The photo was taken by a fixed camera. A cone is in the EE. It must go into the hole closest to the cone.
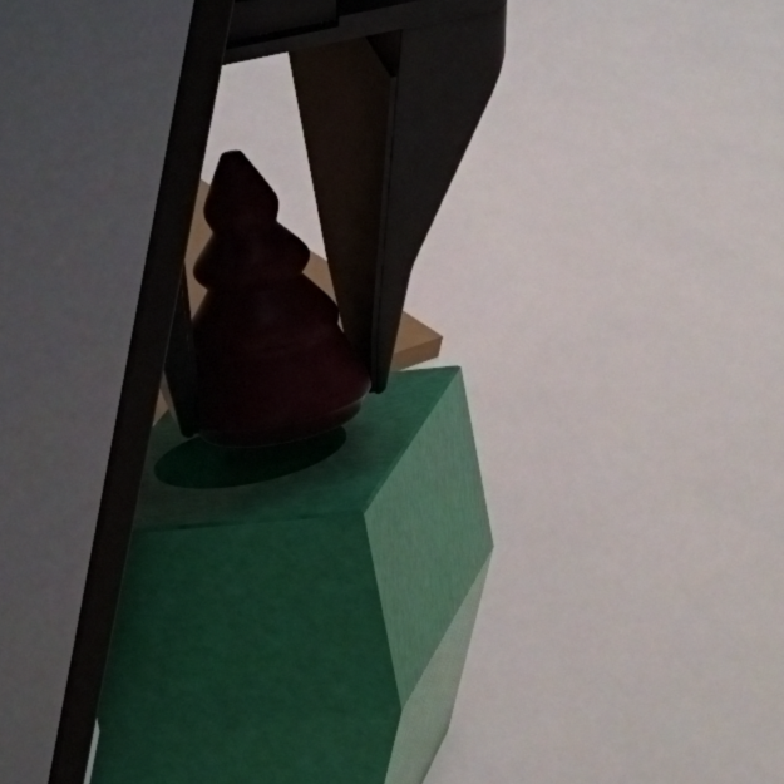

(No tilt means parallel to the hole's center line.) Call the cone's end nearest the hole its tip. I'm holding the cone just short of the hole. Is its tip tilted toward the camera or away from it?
Toward the camera.
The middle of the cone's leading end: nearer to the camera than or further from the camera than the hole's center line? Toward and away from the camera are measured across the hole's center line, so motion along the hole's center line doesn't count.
Nearer
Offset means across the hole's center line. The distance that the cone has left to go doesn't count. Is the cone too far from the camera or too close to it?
Too close to the camera, by 2 mm.
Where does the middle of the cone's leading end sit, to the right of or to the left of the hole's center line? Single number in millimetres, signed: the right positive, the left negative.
7
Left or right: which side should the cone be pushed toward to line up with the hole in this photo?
left
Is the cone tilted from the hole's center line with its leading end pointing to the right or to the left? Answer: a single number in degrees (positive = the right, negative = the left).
-1
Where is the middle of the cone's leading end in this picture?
(282, 428)
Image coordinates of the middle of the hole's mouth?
(250, 452)
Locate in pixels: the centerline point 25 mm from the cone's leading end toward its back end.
(257, 295)
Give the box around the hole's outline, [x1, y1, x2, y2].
[153, 417, 346, 488]
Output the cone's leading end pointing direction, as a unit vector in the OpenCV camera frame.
[0.17, 0.96, 0.22]
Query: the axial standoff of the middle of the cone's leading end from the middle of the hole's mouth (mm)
4
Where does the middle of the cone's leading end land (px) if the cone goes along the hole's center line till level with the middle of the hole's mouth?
(286, 449)
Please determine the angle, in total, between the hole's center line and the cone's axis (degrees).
4
